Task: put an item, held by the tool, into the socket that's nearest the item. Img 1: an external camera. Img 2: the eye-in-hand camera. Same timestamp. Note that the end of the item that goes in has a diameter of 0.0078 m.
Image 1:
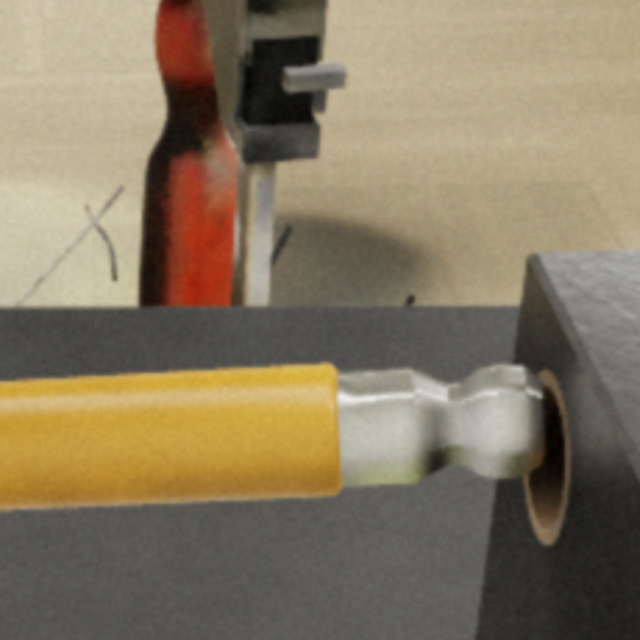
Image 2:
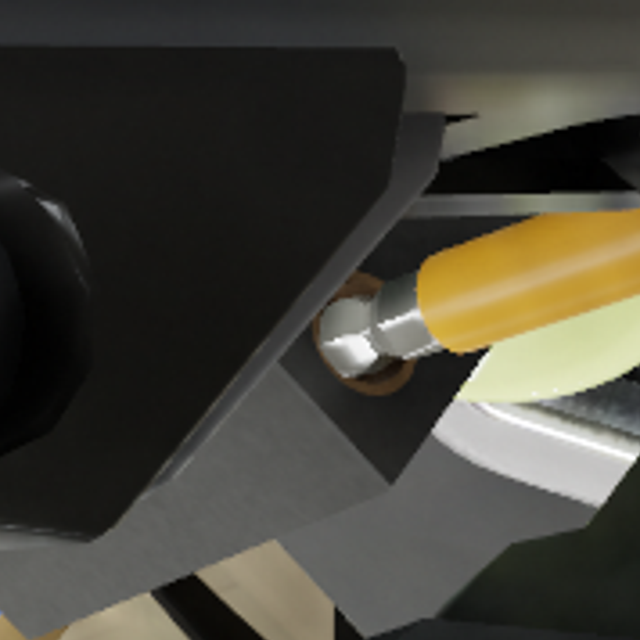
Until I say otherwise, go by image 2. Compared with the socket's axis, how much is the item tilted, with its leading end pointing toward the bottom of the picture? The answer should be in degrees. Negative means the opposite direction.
-6
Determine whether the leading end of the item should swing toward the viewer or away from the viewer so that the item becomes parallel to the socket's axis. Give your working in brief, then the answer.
If it were straight, the item would be seen about 40° from end-on
It's seen about 49° from end-on
Its tail end leans 49 - 40 = 9° away from the viewer, so its leading end points toward the viewer
=> Away
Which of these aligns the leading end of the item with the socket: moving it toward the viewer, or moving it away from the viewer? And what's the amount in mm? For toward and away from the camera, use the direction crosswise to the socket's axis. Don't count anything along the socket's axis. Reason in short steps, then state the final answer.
Image 2: leading end at (338, 343), socket at (365, 332)
Image 1: leading end at (543, 419), socket at (545, 457)
Let g be the gap along the axis, d the offset away from image 2's camera, and s the offset downward in image 2
s ≈ -0.3 mm
In image 2 it looks -2.3 mm out along the axis: 0.65 g + 0.76 d = -2.3
In image 1 it looks 0.1 mm out along the axis: 0.97 g + 0.19 d + 0.16 s = 0.1
Solving: g = 0.9 mm, d = -3.8 mm
=> 3.8 mm away
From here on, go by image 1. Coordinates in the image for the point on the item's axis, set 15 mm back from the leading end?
(277, 432)
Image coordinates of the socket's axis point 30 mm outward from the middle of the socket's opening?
(33, 472)
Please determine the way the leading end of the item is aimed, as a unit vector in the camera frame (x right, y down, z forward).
[0.98, -0.04, -0.22]
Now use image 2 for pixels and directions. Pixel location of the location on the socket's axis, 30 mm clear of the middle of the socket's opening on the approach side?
(617, 202)
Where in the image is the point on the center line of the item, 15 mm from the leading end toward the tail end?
(483, 291)
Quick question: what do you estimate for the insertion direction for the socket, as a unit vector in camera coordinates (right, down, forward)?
[-0.61, 0.33, 0.72]
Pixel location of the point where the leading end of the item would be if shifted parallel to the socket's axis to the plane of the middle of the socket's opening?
(331, 346)
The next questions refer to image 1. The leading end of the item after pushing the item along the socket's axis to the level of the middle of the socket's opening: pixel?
(559, 418)
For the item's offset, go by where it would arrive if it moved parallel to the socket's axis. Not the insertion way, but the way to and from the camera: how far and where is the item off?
3.1 mm too close to the camera
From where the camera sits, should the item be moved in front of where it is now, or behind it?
behind
